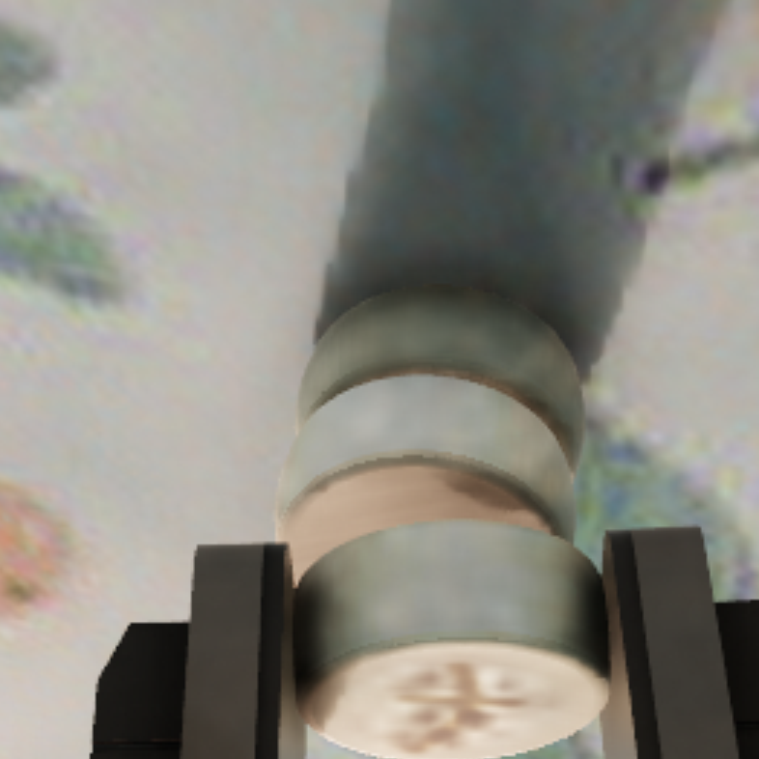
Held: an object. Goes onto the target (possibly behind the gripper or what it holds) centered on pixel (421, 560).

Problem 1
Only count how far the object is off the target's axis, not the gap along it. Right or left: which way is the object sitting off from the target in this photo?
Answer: right
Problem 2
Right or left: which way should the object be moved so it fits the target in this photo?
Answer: left
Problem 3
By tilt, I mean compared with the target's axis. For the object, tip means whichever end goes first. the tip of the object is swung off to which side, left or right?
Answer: left
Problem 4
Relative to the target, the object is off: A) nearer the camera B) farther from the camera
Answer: A
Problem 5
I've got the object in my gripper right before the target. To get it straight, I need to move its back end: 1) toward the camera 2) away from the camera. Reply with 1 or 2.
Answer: 1
